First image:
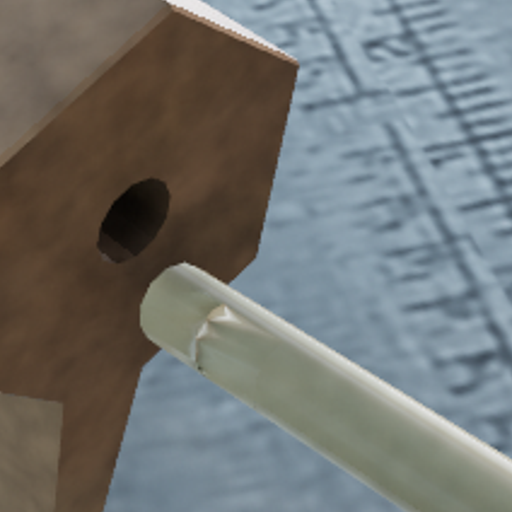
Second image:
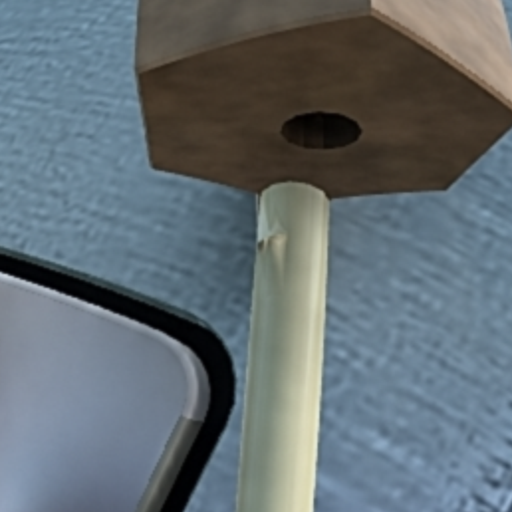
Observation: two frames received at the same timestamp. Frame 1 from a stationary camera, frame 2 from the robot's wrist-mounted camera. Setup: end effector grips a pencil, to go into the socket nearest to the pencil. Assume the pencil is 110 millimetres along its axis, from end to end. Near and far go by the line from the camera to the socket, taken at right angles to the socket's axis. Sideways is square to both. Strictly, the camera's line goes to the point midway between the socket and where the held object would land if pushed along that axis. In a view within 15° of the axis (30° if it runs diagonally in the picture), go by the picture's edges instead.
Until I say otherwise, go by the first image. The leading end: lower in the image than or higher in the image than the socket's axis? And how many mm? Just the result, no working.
Lower, 3.7 mm
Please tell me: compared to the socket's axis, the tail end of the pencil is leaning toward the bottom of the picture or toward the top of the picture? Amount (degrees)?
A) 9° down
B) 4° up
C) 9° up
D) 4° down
B
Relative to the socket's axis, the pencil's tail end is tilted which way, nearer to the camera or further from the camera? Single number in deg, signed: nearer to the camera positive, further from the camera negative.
10
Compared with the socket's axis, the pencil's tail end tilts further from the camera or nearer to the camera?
Nearer
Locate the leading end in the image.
(173, 303)
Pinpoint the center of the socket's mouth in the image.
(134, 221)
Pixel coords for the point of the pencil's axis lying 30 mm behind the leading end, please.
(430, 468)
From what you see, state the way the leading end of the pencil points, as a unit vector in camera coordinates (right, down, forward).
[-0.54, -0.31, 0.79]
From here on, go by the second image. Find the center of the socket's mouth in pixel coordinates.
(321, 131)
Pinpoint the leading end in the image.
(294, 200)
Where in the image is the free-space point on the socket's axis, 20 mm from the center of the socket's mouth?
(327, 288)
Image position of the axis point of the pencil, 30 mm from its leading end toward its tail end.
(278, 451)
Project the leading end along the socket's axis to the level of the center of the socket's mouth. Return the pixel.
(292, 139)
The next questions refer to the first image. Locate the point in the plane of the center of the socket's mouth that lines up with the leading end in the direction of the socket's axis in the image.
(107, 252)
